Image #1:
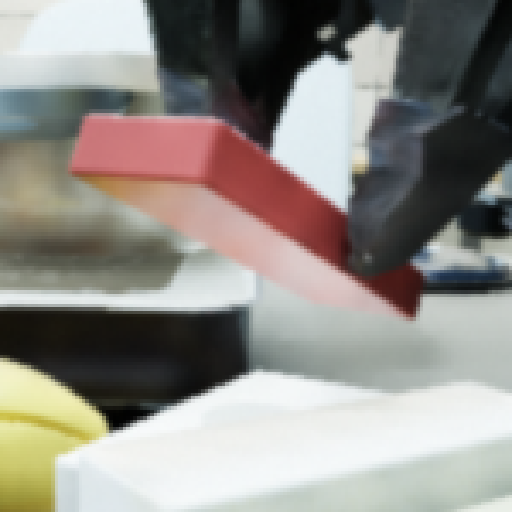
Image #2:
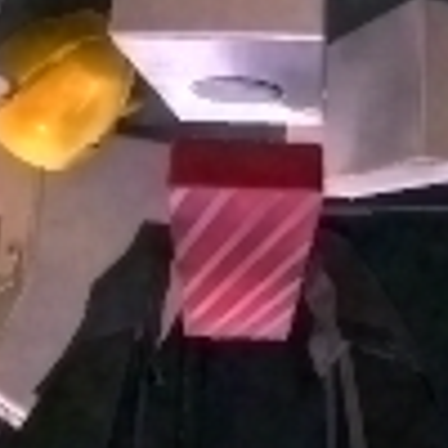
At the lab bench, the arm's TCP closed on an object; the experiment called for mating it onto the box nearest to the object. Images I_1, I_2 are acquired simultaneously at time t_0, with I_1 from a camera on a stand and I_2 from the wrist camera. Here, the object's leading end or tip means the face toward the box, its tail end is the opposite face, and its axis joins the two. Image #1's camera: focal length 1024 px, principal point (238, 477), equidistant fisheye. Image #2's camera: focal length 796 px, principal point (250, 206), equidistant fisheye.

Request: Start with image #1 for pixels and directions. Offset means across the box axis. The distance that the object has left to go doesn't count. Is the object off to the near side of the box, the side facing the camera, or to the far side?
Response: near

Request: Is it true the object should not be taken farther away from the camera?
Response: No

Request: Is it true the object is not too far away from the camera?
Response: Yes

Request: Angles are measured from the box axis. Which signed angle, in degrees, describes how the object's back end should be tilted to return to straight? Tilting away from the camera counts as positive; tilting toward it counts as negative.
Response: -18.2°

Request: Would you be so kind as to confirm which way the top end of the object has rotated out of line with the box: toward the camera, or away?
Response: Away

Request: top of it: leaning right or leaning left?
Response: right
